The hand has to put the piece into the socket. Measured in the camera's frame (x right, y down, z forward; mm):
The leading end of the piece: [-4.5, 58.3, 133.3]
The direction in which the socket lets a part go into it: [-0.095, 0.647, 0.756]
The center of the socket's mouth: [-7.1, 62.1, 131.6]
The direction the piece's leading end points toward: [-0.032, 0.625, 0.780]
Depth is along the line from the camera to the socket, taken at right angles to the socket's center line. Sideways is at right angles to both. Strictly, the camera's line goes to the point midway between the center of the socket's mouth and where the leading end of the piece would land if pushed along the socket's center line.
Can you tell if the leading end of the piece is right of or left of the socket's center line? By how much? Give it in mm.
right, 1.7 mm
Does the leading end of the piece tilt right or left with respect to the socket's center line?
right
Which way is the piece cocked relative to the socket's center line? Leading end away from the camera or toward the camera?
away
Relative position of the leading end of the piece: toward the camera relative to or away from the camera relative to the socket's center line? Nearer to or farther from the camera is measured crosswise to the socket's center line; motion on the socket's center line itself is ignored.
away
